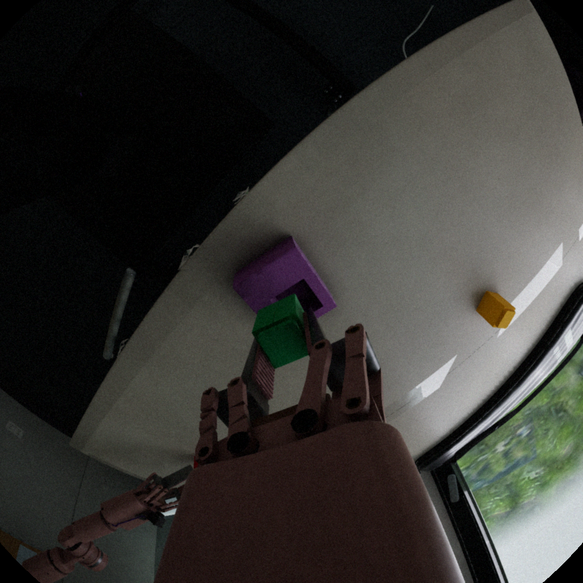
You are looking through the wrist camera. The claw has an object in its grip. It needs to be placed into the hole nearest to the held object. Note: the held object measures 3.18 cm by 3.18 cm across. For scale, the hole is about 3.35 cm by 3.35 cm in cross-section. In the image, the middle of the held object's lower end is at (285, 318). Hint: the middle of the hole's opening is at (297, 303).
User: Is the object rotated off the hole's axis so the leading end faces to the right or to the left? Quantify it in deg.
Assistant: right, 4.3°
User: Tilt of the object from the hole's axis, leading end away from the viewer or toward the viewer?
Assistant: away
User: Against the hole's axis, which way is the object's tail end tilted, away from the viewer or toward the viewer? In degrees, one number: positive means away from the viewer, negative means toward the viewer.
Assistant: -13.6
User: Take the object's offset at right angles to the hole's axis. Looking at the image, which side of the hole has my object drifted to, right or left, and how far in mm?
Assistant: Left, 12.1 mm
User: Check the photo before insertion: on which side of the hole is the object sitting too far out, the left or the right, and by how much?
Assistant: The left, 12.1 mm
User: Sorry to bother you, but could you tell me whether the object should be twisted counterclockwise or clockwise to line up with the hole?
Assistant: Counterclockwise
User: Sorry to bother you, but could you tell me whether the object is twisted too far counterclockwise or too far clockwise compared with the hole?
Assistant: Clockwise
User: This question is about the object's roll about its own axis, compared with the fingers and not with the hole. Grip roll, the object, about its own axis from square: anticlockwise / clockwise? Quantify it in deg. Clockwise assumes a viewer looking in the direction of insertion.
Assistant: clockwise, 1.3°
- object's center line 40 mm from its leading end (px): (284, 343)
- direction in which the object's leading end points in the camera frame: [0.00, -0.30, 0.95]
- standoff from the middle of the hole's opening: 19.9 mm
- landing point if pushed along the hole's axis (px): (283, 305)
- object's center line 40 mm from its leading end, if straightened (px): (291, 354)
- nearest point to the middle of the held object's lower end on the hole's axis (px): (300, 316)
